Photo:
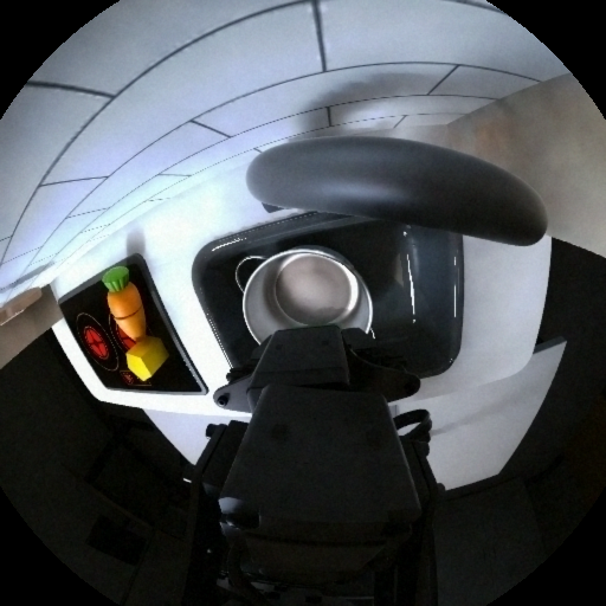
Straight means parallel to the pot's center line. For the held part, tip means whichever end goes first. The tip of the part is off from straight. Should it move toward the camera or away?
toward

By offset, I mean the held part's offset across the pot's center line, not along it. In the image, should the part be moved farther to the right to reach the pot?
No

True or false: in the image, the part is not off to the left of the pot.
True

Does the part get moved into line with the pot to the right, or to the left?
left
